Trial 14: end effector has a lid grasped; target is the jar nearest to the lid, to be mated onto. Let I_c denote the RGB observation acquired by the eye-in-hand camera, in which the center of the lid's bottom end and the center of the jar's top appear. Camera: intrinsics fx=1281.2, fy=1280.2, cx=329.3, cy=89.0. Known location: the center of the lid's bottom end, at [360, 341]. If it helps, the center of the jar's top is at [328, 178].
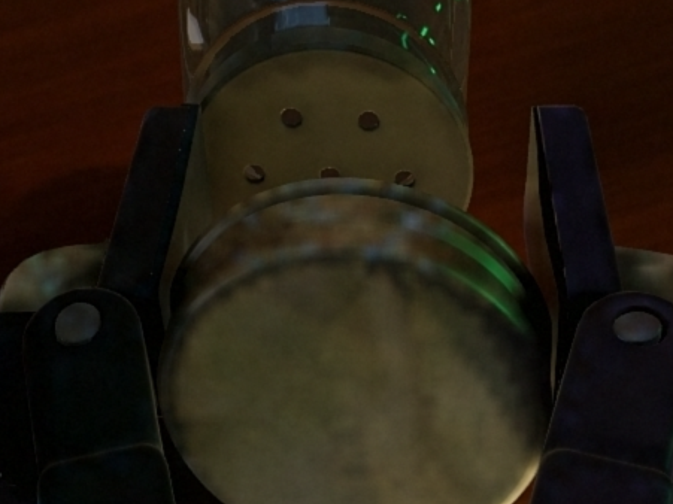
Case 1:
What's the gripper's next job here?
Tilt the lid's tail end 5° to the right, pivoting on its leading end. Shift the lid 2.0 mm to the left and 0.6 mm nearer to the camera. Then push it straight on.
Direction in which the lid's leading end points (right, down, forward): [0.04, -0.49, 0.87]
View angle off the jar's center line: 34°
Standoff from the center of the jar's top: 33.9 mm
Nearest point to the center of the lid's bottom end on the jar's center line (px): [343, 339]
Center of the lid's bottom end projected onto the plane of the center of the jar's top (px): [343, 181]
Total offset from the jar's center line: 2.1 mm
